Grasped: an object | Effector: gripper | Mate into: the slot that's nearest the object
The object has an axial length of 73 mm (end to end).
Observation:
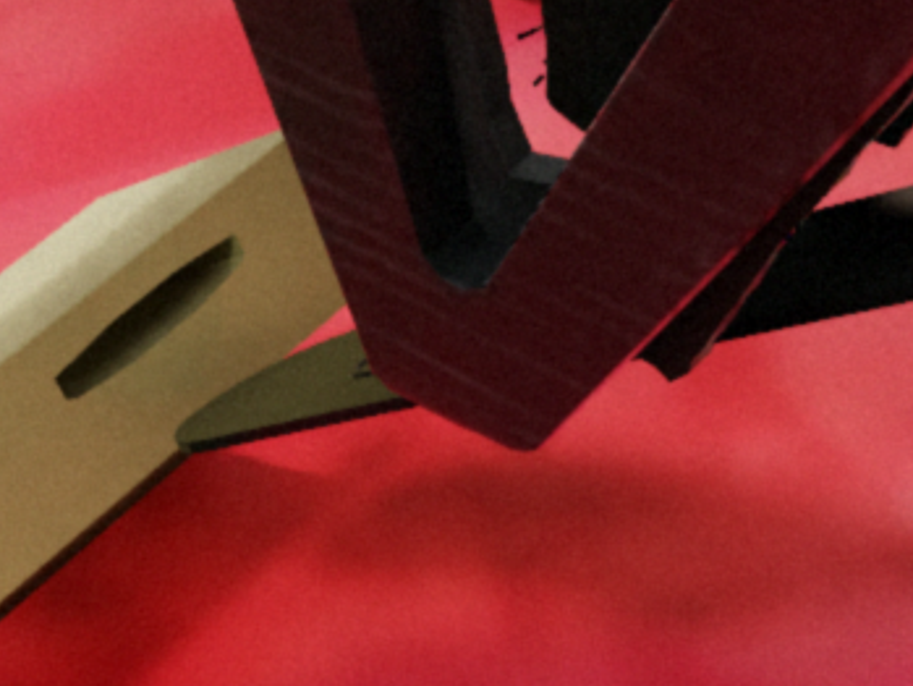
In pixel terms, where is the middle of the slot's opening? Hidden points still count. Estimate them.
(153, 317)

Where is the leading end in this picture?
(217, 405)

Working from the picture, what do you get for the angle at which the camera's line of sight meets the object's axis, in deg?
41.0°

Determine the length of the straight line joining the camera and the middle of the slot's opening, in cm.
16.9 cm

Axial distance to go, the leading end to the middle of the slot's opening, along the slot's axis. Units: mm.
2.3 mm

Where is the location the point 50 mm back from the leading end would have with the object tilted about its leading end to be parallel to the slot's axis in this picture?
(838, 254)

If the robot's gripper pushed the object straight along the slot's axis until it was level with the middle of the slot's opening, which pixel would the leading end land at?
(196, 410)

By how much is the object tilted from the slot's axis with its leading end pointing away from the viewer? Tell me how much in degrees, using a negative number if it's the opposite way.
-1.1

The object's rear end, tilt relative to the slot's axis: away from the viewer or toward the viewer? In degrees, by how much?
away, 1.1°

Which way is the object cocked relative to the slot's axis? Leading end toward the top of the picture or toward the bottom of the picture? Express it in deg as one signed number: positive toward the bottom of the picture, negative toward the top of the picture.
-0.3

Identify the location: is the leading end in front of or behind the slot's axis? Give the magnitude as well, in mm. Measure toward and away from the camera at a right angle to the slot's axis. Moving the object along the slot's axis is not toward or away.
behind, 1.6 mm

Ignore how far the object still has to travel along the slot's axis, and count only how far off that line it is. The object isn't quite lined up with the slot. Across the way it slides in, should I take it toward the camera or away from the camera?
toward
